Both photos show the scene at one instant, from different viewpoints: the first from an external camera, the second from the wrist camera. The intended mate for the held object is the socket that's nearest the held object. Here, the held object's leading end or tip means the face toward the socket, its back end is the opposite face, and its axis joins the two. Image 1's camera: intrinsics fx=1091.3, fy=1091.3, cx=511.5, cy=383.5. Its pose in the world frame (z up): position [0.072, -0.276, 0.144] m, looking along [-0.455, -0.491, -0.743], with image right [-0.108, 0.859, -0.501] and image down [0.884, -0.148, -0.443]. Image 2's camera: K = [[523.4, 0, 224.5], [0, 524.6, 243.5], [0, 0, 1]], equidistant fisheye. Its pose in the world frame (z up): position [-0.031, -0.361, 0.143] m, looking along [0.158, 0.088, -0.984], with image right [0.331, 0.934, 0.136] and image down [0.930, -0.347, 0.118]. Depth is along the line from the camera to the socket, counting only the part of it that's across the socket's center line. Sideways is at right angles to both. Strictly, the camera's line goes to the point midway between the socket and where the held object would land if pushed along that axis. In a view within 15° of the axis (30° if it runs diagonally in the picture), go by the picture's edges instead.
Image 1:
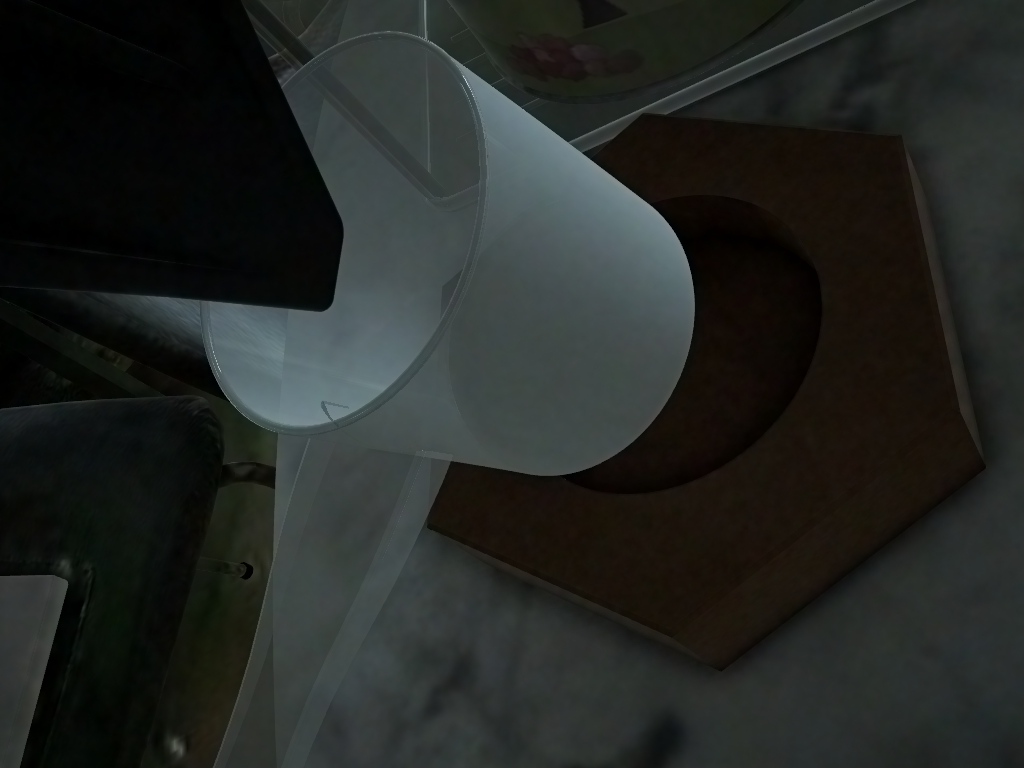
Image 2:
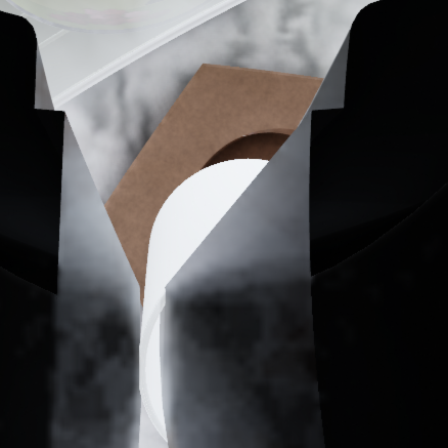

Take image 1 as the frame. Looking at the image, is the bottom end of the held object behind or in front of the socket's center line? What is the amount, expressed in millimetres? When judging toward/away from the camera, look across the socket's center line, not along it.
6.9 mm behind

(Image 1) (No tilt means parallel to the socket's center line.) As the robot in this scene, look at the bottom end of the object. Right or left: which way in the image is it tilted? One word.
right

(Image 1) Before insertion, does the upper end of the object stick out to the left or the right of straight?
left

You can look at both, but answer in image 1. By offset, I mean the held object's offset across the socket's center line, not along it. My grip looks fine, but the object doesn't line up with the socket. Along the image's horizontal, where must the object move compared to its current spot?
To the right of it.

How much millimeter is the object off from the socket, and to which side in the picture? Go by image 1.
8.9 mm to the left

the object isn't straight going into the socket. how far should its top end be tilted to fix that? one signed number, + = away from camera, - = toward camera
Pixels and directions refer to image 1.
+8°

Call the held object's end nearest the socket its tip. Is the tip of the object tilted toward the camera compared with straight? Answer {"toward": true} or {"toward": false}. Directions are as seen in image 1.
{"toward": false}

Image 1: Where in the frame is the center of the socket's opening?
(653, 336)

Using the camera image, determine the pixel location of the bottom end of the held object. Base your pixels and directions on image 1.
(565, 330)

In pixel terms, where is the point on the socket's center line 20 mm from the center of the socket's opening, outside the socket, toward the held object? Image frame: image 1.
(592, 264)

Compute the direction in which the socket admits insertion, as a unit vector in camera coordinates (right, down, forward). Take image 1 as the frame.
[0.50, 0.44, 0.74]

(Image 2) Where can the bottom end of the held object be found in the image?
(243, 249)

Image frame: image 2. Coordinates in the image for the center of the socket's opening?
(281, 229)

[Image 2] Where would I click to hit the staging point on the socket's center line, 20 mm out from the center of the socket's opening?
(304, 238)

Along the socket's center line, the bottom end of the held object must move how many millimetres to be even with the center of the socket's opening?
6.2 mm

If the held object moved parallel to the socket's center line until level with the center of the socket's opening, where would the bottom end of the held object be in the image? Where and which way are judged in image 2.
(238, 246)

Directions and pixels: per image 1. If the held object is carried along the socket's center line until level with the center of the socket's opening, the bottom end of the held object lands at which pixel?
(585, 350)
